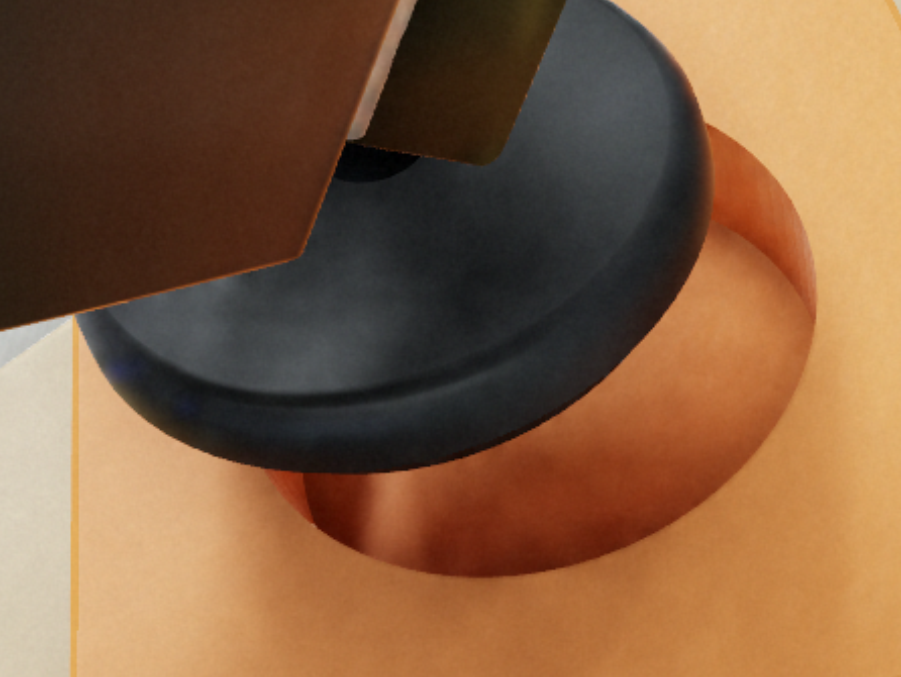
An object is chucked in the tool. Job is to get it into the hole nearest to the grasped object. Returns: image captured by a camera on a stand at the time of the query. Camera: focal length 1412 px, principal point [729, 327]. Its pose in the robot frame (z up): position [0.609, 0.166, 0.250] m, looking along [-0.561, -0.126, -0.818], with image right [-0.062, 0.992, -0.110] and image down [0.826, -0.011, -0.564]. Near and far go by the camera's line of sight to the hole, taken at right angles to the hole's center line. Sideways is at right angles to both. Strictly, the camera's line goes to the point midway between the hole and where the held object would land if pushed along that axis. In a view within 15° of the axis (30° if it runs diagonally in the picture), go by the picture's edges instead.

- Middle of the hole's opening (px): [524, 306]
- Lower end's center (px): [414, 241]
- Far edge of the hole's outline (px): [438, 118]
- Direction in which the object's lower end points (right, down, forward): [0.09, 0.61, 0.78]
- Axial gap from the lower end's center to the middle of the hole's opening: 1.46 cm
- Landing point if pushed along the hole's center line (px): [446, 309]
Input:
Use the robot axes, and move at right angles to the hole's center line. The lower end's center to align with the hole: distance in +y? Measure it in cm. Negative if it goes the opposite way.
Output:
1.05
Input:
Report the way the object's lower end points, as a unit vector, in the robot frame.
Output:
[0.06, -0.02, -1.00]
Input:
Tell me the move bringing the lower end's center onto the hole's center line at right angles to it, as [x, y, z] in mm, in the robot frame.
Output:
[-0.3, 10.5, 0.0]
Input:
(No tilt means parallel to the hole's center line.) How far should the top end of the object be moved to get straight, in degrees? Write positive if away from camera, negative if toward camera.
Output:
-2.7°
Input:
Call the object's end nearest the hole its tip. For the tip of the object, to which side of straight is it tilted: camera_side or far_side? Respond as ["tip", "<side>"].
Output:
["tip", "camera_side"]
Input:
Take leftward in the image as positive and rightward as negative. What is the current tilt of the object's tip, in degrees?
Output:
2.4°
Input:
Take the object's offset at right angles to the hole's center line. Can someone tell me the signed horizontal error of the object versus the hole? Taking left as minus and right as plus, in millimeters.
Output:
-9.4 mm
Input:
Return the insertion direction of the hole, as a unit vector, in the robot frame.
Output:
[0.00, 0.00, -1.00]
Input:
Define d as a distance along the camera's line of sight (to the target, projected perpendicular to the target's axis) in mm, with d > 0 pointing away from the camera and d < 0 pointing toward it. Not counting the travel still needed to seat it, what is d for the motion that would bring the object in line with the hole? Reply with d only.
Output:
-4.6
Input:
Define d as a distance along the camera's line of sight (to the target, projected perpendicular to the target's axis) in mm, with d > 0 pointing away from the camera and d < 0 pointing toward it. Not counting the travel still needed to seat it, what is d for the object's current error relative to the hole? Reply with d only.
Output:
4.6
